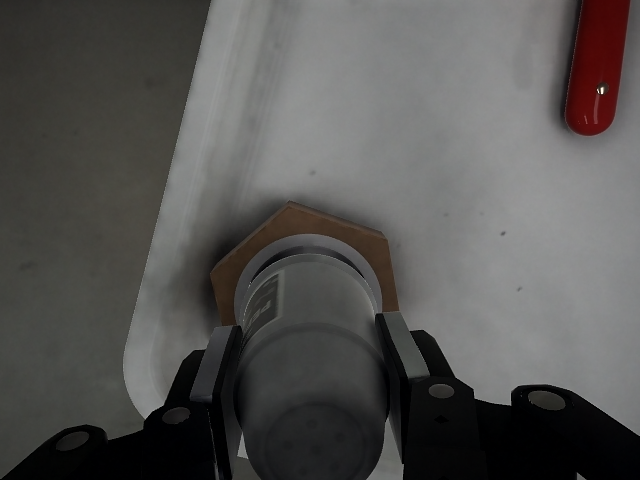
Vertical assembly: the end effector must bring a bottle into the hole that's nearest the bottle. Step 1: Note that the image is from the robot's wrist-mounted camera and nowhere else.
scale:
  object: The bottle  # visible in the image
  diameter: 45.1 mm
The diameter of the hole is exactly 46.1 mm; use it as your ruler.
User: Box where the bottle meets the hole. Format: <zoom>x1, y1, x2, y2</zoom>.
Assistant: <zoom>120, 130, 470, 480</zoom>
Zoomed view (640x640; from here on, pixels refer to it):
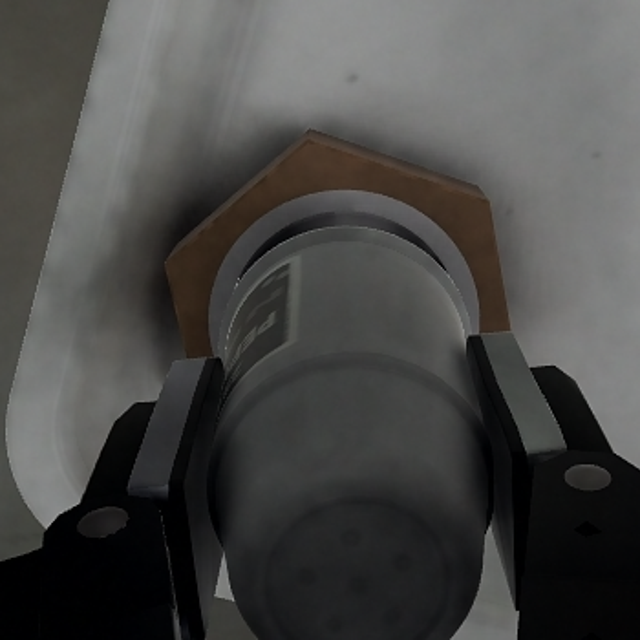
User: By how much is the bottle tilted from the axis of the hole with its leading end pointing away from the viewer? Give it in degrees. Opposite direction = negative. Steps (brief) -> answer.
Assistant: If it were straight, the bottle would be seen about 20° from end-on
It's seen about 20° from end-on
Its rear end leans 20 - 20 = 0°
Answer: 0
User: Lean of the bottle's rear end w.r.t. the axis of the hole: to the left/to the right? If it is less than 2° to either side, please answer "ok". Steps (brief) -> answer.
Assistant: Leading end at [345, 346]
50 mm back along its center line: [351, 481]
If it were straight, that would be at [347, 478]
The difference has a component of 3.8 px to the right
At about 7.68 px/mm, that's 3.8 / 7.68 = 0.5 mm
Its rear end leans asin(0.5 / 50) = 1° that way, so its leading end points to the left
Answer: ok
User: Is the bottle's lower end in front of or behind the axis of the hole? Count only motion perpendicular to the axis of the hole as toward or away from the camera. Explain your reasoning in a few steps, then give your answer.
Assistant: Leading end at [345, 346], hole at [344, 322]
Gap along the axis ≈ 20.7 mm
Pushed straight in, it lands at [345, 311]
Its miss has a component of 11.9 px toward the viewer
Scale that way ≈ 4.76 px/mm
Offset = 11.9 / 4.76 = 2.5 mm
Answer: In front
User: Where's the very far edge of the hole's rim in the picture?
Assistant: [346, 429]
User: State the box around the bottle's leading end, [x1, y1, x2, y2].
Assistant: [220, 225, 470, 461]
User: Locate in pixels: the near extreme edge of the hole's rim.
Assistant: [343, 210]
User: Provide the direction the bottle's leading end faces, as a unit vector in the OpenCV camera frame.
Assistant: [-0.03, -0.21, 0.98]
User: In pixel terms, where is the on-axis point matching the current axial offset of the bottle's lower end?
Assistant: [345, 359]
